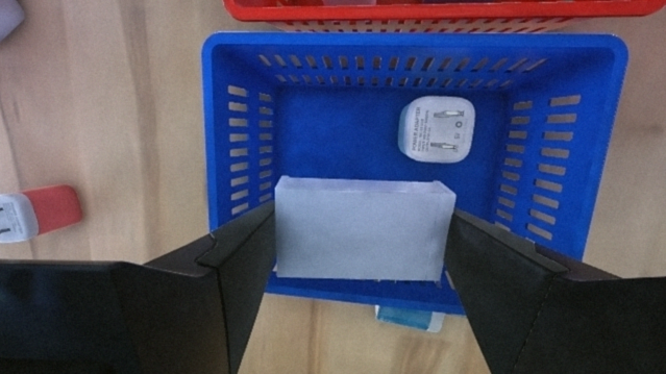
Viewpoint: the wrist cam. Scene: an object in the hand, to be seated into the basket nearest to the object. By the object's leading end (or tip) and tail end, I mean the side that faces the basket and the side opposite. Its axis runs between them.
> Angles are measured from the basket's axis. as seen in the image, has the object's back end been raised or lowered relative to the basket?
it's been lowered.
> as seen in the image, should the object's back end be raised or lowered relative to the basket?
it should be raised.
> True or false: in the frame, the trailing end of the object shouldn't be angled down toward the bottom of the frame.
True
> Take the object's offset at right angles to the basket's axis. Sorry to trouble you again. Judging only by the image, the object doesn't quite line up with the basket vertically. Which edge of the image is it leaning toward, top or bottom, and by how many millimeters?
Bottom, 13.4 mm
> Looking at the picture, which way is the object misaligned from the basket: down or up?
Down
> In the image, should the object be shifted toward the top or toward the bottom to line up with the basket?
Toward the top
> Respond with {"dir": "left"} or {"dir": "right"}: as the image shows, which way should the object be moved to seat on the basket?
{"dir": "right"}
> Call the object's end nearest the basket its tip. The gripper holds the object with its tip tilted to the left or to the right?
The tip is tilted to the left.
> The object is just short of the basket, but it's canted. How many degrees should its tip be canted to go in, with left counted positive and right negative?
-8°
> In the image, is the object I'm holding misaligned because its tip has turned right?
No
